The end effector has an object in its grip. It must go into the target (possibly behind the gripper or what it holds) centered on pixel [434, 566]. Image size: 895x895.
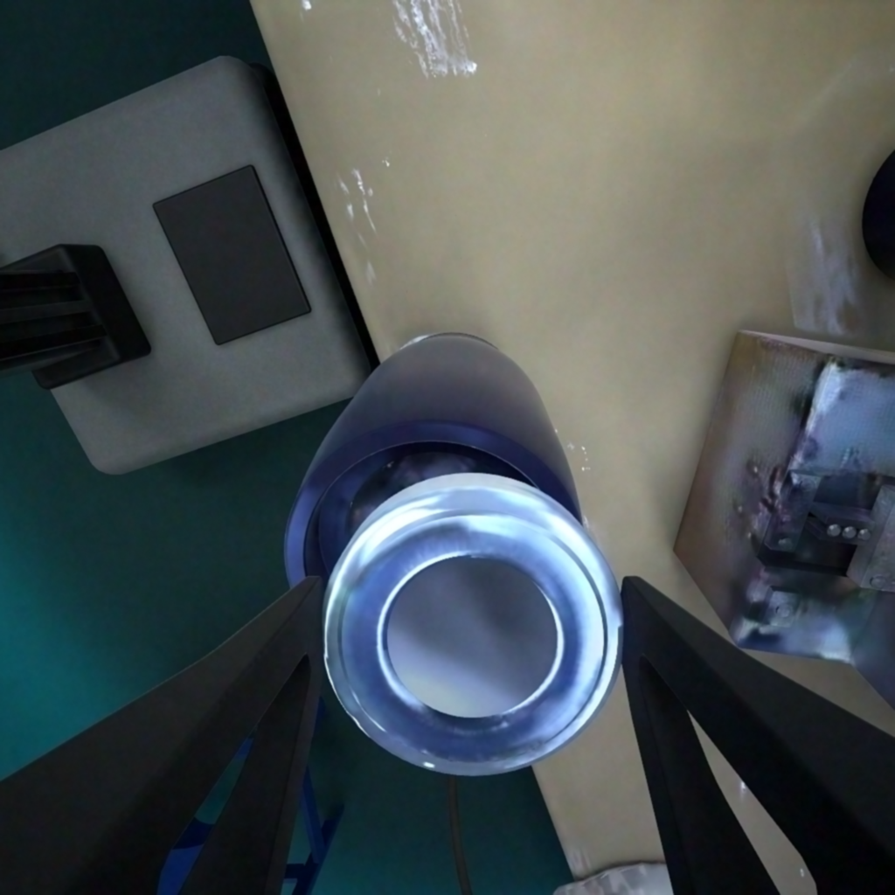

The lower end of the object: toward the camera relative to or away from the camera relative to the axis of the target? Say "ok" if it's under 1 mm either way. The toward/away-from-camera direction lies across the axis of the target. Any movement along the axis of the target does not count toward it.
Away

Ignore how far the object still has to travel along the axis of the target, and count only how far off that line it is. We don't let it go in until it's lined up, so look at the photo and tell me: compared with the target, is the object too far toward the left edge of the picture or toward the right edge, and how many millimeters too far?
Toward the right edge, 8.7 mm

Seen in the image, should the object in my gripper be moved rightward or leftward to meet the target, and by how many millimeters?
Leftward, 8.7 mm

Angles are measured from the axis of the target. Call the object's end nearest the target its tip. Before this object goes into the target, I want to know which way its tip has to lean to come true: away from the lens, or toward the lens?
Toward the lens

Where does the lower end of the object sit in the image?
[470, 608]

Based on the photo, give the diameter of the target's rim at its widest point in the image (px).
262 px

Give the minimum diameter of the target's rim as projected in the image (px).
231 px

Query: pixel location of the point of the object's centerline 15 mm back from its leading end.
[471, 640]

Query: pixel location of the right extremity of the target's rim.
[566, 573]

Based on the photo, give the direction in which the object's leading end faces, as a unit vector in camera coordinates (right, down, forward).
[0.02, -0.14, 0.99]

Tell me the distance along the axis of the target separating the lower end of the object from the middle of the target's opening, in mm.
12.7 mm

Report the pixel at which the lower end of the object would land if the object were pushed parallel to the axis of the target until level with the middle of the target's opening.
[470, 577]

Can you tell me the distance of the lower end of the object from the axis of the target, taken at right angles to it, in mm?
9.1 mm
